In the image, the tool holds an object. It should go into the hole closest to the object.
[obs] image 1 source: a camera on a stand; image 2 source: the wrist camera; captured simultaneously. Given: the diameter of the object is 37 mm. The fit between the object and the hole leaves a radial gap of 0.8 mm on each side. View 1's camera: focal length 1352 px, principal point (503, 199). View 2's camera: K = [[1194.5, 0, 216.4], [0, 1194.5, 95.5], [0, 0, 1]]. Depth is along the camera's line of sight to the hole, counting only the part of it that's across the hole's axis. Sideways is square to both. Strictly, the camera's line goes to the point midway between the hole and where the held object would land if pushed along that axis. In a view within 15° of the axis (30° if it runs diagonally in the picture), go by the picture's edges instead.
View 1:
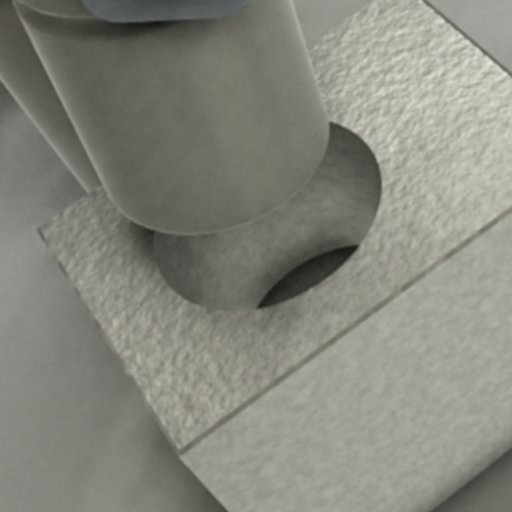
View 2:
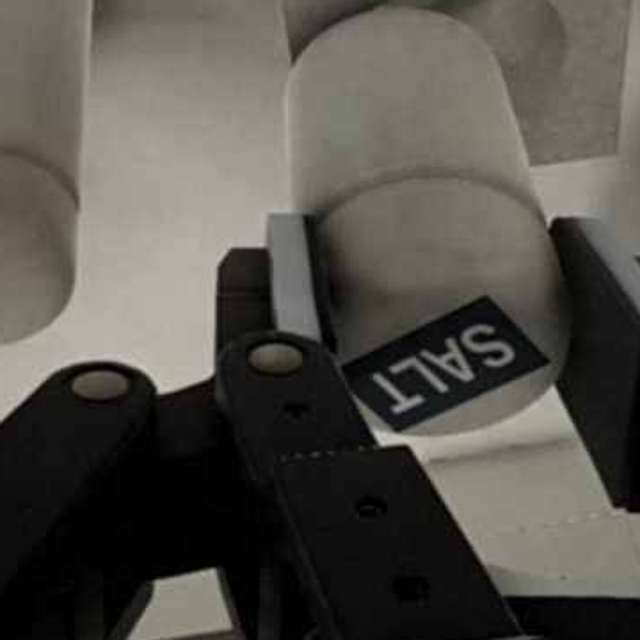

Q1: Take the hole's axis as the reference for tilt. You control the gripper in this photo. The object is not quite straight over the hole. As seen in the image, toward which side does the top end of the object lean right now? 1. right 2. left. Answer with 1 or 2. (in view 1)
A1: 1
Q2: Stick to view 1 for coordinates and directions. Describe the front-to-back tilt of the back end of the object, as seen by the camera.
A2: Leaning away from the camera
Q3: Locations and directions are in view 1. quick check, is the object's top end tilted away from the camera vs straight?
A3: yes
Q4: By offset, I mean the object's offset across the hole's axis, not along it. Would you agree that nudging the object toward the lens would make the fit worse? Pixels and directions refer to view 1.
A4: No
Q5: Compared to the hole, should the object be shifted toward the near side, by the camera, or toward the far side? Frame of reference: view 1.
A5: Toward the near side, 11 mm.
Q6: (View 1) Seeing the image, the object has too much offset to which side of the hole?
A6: The left
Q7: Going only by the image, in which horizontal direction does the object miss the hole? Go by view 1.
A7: Leftward
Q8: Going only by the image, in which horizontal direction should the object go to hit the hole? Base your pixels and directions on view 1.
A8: Rightward
